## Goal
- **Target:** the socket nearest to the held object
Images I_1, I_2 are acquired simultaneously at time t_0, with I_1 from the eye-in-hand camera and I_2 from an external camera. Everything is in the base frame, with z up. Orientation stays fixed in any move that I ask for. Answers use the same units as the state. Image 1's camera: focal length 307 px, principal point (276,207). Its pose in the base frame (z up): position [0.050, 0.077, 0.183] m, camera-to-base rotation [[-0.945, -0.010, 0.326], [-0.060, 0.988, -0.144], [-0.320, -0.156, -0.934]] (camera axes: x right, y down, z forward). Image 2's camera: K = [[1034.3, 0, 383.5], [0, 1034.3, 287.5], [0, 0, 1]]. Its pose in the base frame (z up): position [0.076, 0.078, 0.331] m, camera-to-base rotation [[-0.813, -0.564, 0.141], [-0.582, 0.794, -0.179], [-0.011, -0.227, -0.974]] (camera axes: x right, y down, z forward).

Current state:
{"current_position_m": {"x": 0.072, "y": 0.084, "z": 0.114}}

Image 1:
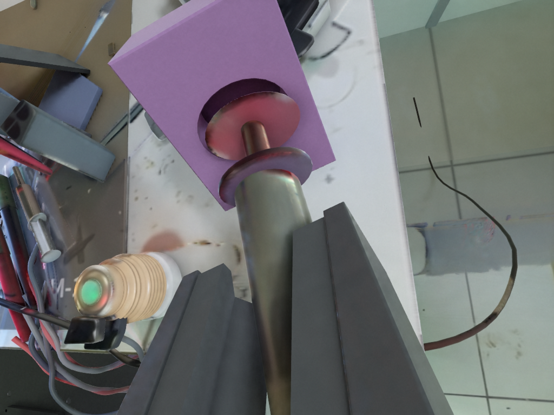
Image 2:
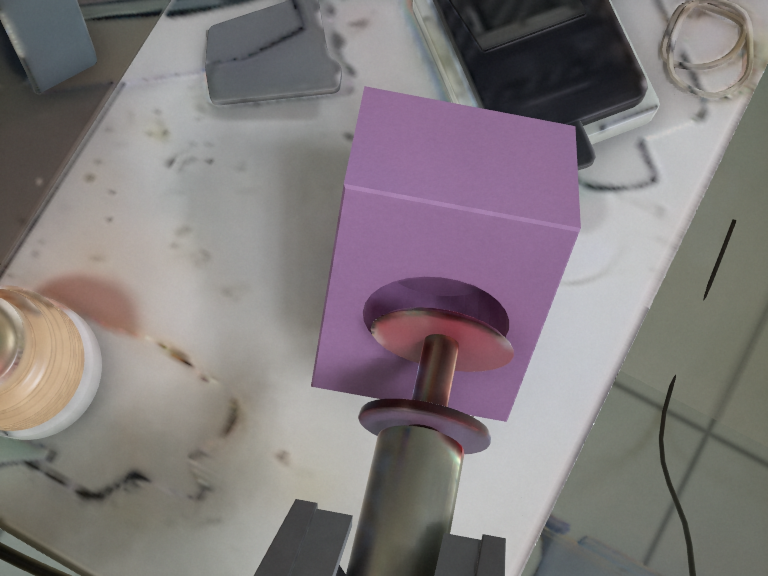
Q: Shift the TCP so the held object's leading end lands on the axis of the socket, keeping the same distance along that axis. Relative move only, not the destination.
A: {"x": 0.002, "y": 0.001, "z": 0.000}
